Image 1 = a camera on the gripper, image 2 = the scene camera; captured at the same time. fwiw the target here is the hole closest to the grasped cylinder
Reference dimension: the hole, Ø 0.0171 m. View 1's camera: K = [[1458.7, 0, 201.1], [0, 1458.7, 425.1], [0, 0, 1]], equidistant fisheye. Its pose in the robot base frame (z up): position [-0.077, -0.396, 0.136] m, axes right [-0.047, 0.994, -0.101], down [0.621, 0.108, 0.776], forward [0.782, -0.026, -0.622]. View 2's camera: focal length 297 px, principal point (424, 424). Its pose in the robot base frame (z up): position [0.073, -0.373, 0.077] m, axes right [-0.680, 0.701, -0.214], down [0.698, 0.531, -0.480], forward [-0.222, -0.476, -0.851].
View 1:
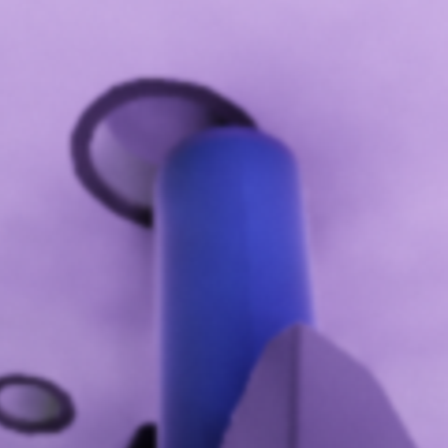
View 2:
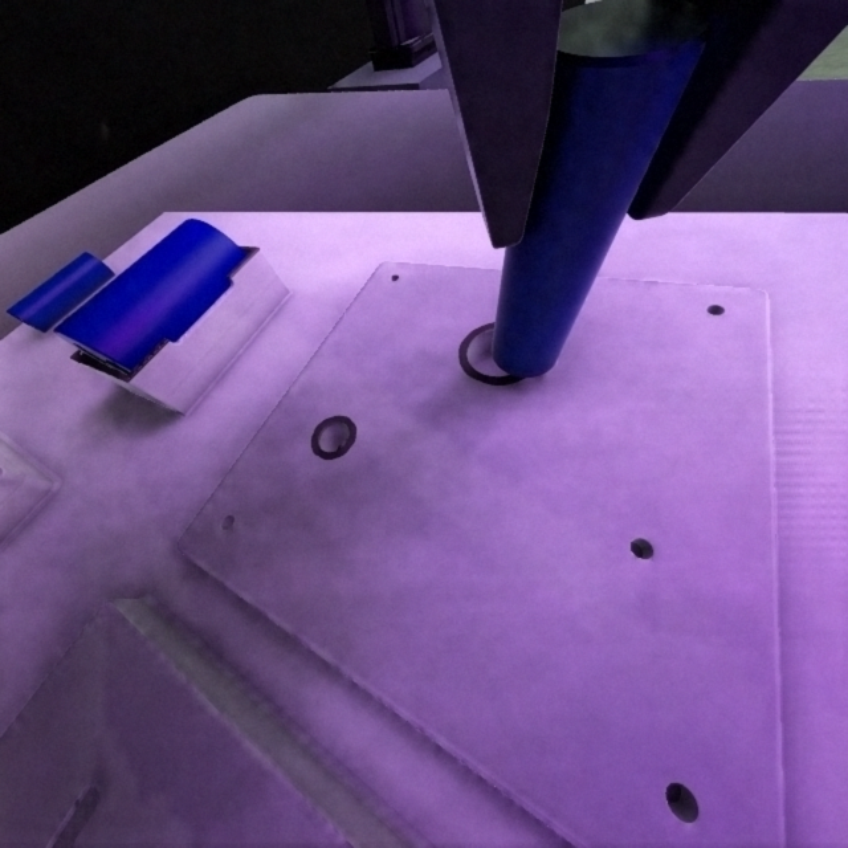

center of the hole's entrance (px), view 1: (168, 157)
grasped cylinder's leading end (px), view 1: (228, 179)
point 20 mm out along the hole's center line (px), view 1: (144, 287)
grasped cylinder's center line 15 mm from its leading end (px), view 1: (235, 278)
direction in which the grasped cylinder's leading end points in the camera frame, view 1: [-0.03, -0.78, 0.63]
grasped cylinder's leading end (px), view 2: (523, 351)
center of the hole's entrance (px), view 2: (499, 350)
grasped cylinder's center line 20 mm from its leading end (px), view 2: (544, 283)
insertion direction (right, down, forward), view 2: [0.21, 0.48, 0.85]
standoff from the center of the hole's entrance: 3.3 mm
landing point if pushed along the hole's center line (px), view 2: (523, 360)
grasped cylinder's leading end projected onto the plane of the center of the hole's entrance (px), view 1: (231, 160)
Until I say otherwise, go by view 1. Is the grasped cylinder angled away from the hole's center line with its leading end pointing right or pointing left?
left
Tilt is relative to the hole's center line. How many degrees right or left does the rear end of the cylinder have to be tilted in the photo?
7° left.
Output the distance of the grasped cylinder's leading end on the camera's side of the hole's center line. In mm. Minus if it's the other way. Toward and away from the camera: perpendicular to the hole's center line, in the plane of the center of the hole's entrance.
1.1
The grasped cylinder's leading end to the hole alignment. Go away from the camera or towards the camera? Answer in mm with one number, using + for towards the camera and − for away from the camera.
-1.1
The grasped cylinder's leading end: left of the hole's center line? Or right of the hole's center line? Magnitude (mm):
6.9 mm right
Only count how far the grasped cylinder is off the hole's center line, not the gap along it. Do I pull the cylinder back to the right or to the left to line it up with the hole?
left
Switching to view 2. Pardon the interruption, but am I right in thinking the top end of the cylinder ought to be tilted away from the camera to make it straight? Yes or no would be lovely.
Yes
